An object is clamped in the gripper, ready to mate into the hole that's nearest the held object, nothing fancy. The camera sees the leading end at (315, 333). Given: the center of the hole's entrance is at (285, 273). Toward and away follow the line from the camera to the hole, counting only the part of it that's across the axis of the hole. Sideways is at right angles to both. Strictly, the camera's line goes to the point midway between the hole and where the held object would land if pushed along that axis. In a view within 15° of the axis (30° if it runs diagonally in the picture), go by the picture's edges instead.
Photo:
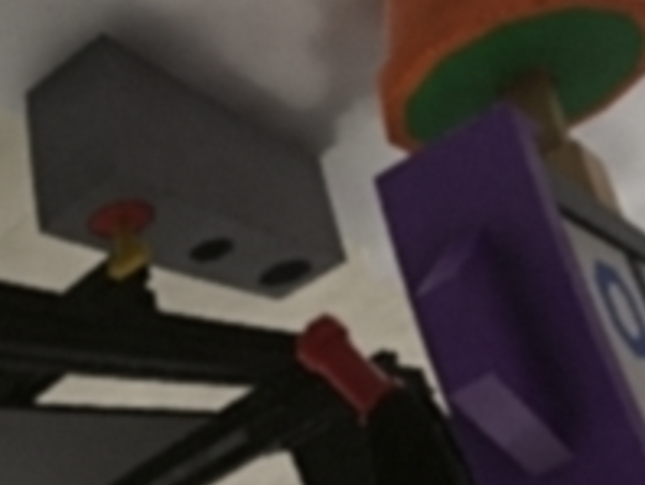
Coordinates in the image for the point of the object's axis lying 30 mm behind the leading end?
(367, 388)

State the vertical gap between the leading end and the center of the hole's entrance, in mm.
24 mm

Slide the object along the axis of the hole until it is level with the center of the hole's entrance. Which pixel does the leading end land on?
(296, 272)

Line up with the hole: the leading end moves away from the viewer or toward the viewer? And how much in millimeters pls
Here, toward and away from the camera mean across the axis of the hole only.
Can't tell exactly from this view: somewhere between 7 mm toward and 7 mm away. A closer look or another angle would help.

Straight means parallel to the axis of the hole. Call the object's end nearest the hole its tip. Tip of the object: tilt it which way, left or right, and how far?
24° to the right

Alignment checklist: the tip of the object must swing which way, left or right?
right

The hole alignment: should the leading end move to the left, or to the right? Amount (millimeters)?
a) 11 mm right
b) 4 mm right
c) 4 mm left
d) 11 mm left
c

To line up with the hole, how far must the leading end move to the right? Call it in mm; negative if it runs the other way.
-4
